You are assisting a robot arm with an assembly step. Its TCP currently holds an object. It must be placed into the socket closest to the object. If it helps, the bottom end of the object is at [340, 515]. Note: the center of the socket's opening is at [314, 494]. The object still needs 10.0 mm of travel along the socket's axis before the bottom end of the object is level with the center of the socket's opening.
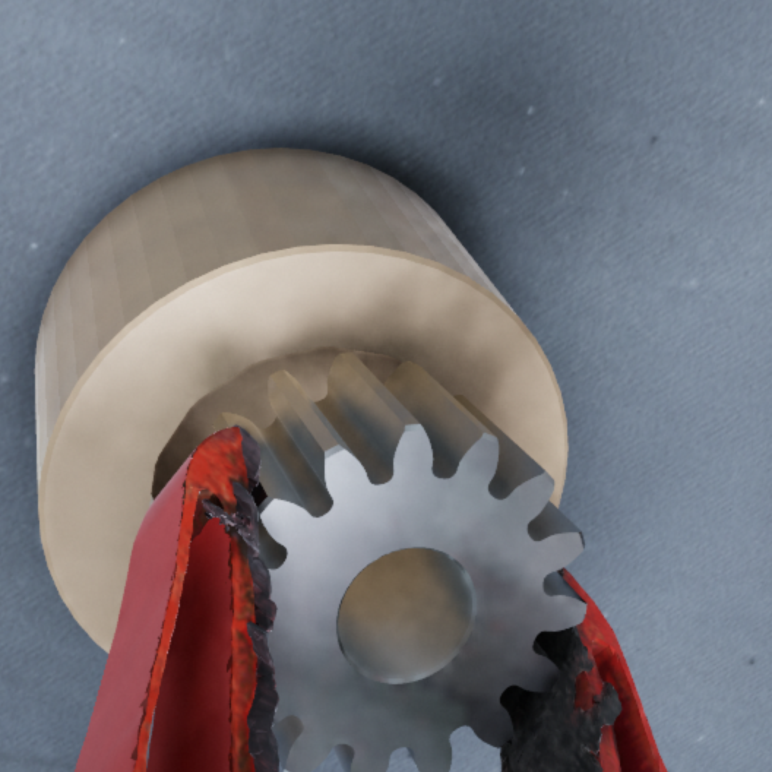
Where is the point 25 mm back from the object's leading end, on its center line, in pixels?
[406, 614]

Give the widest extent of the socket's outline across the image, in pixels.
330 px

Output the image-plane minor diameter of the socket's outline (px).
272 px

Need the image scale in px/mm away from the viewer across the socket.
6.3

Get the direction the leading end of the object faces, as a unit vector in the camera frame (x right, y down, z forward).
[-0.26, -0.21, 0.94]

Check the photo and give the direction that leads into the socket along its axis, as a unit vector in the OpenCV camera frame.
[-0.21, -0.37, 0.90]

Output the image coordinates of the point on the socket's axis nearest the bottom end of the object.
[330, 539]

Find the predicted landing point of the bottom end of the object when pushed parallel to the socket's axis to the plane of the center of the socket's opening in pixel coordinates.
[323, 471]

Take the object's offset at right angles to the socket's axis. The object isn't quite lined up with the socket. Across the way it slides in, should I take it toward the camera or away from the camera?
away

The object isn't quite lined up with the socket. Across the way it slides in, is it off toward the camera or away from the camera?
toward

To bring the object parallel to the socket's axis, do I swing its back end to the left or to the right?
Left

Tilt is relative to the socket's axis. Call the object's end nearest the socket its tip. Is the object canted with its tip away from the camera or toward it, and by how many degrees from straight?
Tip away from the camera, 8°

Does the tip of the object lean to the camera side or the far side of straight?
It leans to the far side, by 8°.

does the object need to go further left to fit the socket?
yes
